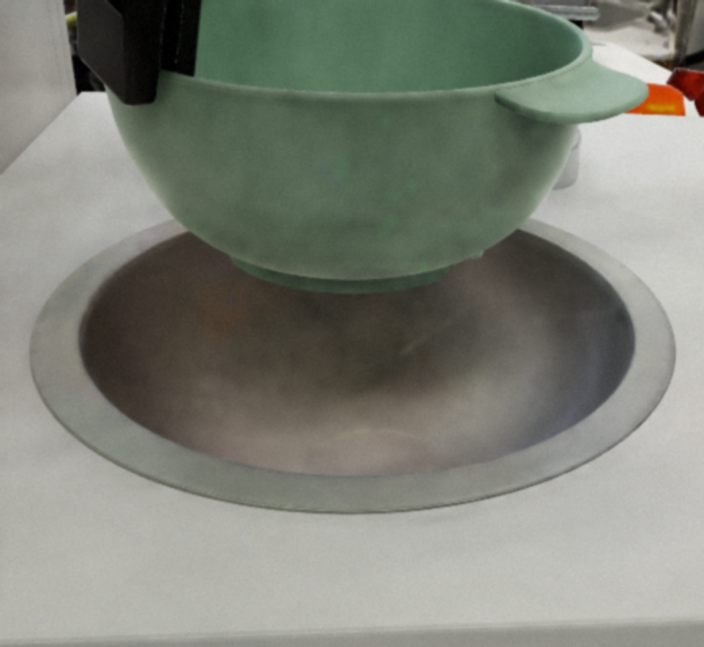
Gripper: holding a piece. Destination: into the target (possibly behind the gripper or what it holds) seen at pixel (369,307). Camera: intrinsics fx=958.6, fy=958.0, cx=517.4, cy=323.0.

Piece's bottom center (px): [357, 234]
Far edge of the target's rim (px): [368, 203]
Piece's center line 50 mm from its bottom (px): [351, 50]
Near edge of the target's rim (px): [371, 476]
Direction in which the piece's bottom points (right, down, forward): [-0.05, 0.87, 0.48]
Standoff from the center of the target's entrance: 14.0 mm
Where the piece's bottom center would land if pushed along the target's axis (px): [357, 279]
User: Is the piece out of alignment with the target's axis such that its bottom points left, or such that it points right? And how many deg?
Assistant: Right, 1.4°
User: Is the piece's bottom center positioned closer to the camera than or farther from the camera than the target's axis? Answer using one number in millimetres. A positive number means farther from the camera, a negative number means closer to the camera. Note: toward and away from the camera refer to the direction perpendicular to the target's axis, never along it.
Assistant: 16.2
